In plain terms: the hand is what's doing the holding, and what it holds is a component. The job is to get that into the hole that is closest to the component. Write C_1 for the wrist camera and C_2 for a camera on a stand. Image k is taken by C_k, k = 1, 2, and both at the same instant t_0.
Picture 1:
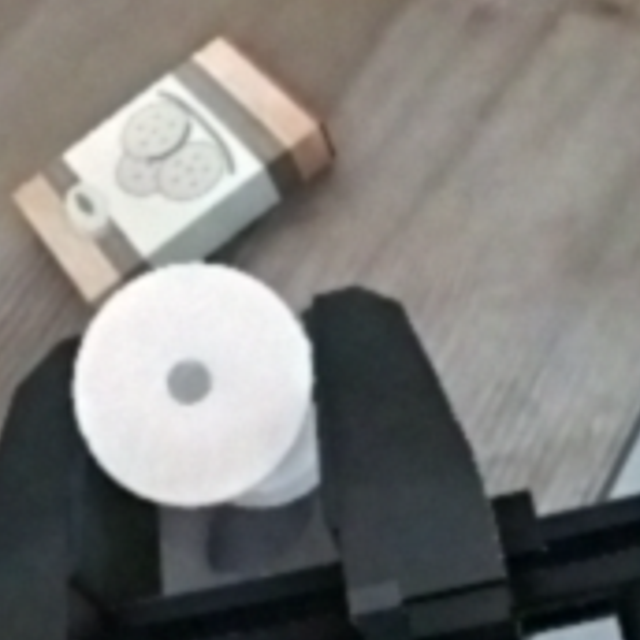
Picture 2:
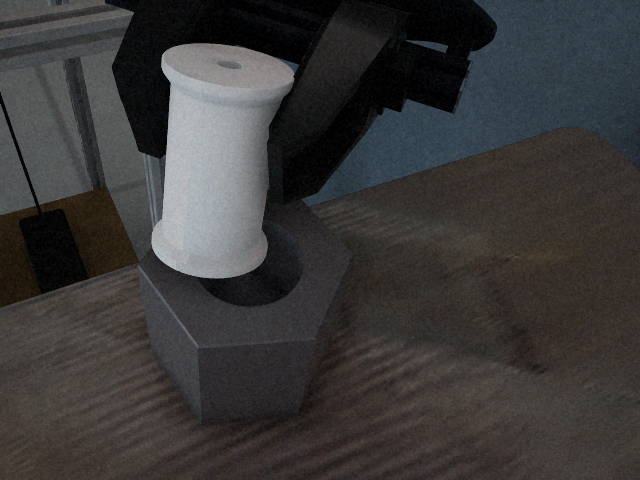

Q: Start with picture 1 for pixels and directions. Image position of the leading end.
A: (258,416)

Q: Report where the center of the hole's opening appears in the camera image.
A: (233,487)

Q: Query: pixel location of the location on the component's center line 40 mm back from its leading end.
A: (205,390)

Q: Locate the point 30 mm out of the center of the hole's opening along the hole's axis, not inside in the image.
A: (171,418)

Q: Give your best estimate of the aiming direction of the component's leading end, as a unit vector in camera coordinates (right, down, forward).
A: [0.16, 0.04, 0.99]

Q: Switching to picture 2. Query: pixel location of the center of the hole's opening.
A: (249,259)

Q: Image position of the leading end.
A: (210,245)

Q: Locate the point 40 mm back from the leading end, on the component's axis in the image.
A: (225,102)

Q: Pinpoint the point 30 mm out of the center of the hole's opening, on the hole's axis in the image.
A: (253,187)

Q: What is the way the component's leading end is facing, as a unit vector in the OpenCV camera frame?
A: [-0.18, 0.84, 0.52]

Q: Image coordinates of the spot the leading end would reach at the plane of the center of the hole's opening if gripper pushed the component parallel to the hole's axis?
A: (210,267)

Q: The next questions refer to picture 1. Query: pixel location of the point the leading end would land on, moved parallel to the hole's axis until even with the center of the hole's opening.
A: (275,439)

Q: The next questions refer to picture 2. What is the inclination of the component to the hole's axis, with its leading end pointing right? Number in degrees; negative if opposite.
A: -5

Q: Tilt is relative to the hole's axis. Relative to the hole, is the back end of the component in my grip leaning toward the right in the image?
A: Yes

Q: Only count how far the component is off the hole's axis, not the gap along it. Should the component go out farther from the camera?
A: Yes

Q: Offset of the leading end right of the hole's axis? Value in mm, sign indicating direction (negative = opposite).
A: -11

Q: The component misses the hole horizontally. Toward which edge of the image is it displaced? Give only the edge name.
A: left

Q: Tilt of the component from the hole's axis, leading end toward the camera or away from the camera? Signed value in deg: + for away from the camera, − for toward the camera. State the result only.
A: -20

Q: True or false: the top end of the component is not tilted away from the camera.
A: False
